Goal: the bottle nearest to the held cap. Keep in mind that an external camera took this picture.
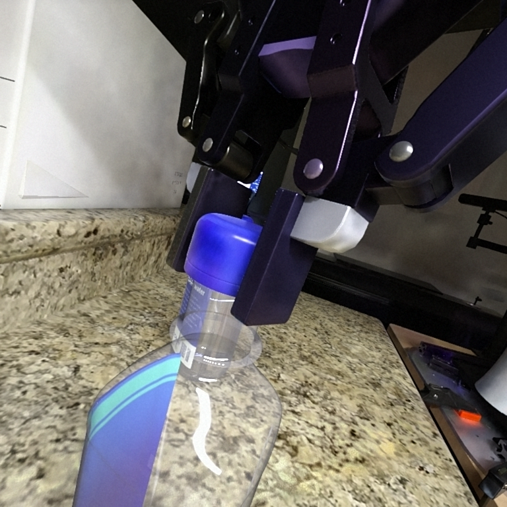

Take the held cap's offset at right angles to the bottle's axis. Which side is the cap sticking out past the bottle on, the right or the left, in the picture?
left
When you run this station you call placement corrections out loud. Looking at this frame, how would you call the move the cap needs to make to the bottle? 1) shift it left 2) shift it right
2
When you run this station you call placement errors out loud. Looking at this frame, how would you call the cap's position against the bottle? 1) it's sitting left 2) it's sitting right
1
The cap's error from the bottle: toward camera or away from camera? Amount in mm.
Away from camera, 1.1 mm.
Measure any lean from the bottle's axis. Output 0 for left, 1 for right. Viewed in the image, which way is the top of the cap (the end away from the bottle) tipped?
1
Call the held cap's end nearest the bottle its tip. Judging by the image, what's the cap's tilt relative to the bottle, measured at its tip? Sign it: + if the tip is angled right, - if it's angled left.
-2°
